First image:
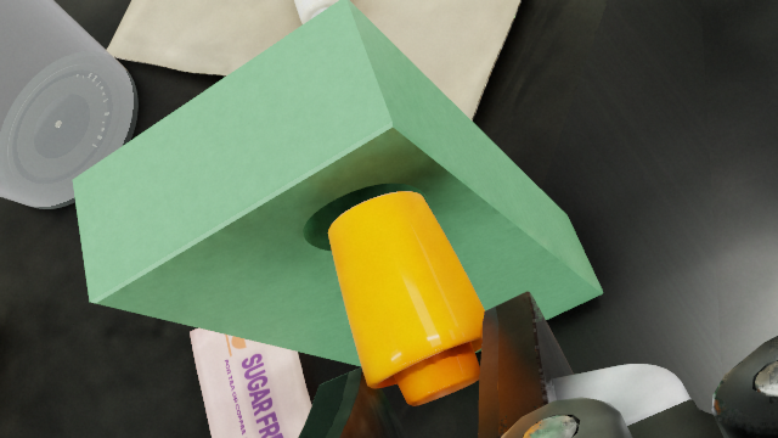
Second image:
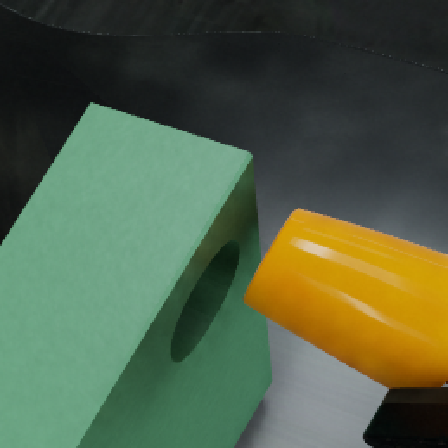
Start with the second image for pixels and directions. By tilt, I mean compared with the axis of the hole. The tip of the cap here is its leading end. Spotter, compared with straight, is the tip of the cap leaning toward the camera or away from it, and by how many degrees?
Toward the camera, 7.6°

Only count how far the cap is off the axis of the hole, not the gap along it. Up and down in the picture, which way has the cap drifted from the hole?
Up

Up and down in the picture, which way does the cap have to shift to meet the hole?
Down

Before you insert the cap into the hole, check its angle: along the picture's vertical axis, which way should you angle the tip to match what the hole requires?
Down

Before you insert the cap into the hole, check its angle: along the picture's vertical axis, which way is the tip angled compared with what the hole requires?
Up

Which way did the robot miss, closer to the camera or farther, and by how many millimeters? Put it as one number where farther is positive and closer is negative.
-9.2 mm

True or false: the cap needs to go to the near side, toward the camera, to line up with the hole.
False

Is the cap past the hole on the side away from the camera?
No
